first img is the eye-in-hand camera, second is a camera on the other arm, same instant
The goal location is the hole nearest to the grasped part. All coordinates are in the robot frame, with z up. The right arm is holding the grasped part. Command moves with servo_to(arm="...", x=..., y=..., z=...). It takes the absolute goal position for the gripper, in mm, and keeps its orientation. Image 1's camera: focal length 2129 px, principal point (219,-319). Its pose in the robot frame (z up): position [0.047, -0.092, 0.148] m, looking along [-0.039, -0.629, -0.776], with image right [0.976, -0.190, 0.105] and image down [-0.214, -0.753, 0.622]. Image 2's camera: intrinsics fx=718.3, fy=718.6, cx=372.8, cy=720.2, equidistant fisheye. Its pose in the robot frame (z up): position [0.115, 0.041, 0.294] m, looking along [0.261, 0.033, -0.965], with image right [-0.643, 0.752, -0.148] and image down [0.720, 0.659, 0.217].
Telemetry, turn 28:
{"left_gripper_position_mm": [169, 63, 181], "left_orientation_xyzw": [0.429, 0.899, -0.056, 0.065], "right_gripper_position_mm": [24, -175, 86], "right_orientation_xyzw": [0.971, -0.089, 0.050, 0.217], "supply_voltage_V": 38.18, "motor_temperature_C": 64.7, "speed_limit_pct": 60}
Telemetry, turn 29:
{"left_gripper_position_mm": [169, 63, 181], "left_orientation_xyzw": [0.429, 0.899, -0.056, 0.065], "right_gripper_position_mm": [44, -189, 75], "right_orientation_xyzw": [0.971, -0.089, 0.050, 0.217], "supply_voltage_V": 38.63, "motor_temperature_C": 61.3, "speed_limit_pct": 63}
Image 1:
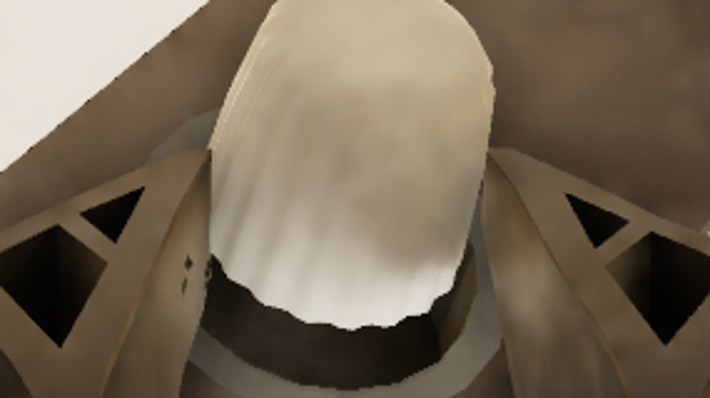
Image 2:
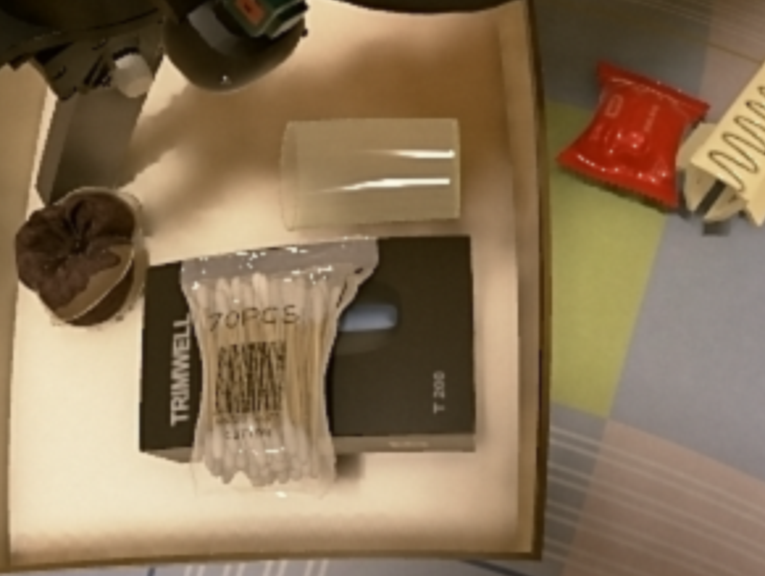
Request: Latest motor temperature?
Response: 61.3 C
